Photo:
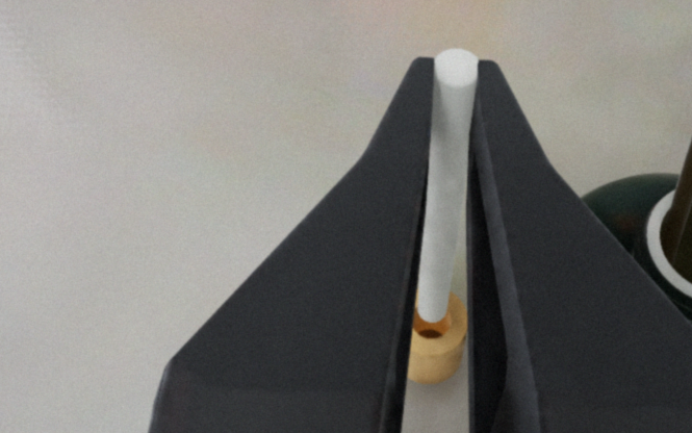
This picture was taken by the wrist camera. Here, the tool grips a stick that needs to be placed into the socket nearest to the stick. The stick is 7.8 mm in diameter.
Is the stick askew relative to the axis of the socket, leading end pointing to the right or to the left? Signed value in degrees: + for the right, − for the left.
-1

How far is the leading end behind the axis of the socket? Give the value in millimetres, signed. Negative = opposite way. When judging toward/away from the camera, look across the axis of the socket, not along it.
+2

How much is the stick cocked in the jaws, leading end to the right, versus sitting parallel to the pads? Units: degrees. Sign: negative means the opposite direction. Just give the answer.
0

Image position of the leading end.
(432, 310)

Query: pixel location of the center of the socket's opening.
(431, 319)

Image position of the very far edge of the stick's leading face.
(433, 296)

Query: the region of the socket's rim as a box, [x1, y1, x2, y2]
[411, 301, 451, 338]

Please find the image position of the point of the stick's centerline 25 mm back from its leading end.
(435, 272)

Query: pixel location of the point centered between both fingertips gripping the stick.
(452, 85)

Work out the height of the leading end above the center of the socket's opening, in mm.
3 mm

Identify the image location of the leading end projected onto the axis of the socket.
(431, 316)

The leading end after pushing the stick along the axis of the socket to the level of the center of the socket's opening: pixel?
(431, 313)
